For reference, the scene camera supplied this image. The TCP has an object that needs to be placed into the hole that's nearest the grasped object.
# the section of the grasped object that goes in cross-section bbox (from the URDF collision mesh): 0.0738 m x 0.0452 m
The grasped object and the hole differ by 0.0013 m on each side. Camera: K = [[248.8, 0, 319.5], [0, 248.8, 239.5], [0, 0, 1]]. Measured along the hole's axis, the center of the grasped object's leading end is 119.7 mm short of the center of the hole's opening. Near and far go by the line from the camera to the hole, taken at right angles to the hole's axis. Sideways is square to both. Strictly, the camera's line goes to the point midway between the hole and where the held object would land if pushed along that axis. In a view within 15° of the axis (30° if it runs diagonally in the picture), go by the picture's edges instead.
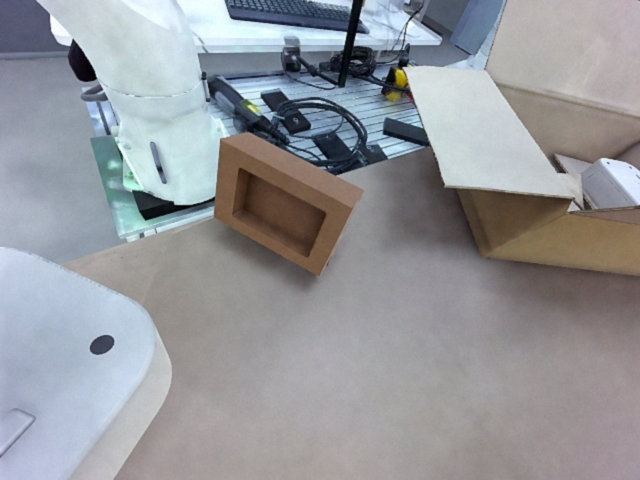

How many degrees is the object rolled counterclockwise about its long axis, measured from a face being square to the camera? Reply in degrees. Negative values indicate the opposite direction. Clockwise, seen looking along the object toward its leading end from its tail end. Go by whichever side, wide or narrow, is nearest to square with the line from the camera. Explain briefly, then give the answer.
Across its leading end, its midline runs from [47, 277] to [159, 329]
Square to the camera, that would run from [39, 263] to [157, 336]
So it's rolled about 30° counterclockwise
Answer: 30

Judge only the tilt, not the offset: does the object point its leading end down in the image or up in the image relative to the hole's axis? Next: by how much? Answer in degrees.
Up, 11°

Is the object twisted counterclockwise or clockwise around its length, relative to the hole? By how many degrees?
Clockwise, 3°
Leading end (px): [103, 303]
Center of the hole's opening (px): [275, 214]
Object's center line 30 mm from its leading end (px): [17, 383]
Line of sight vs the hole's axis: 40°
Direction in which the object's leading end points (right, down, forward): [0.30, -0.66, 0.69]
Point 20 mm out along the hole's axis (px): [261, 225]
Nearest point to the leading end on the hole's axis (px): [129, 331]
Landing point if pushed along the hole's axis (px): [266, 197]
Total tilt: 12°
